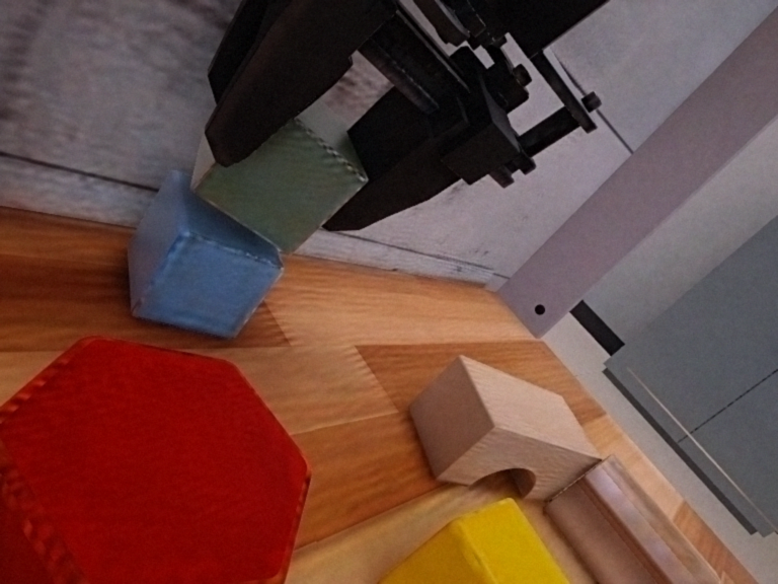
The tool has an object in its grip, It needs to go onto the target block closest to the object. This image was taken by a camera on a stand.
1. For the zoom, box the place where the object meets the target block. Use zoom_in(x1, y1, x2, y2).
zoom_in(80, 40, 400, 360)
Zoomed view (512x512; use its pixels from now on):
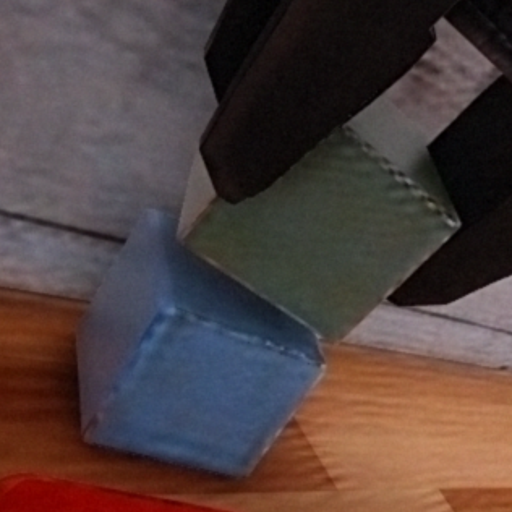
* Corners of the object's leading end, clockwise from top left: [192, 154], [330, 256], [335, 349], [173, 242]
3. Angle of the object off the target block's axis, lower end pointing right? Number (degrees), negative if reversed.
-8
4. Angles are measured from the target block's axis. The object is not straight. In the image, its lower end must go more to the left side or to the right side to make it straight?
right
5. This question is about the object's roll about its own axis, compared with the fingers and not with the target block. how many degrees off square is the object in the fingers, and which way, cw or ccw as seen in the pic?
11° cw
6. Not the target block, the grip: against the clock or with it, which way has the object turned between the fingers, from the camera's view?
with
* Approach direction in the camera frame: [-0.61, 0.70, 0.38]
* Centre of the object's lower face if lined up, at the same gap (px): [262, 250]
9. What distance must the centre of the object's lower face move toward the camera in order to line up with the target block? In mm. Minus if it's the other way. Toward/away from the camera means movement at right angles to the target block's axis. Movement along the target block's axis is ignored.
0.2
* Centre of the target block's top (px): [239, 284]
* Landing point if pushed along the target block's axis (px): [239, 284]
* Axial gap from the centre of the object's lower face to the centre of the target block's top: 7.6 mm
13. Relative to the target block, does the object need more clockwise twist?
No.
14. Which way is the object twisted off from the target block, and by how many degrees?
Clockwise, 11°
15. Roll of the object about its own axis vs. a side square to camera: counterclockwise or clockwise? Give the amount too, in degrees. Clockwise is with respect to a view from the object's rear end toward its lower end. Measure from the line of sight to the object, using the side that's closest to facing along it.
18° counterclockwise
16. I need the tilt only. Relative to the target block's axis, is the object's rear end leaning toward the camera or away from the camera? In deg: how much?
1° toward
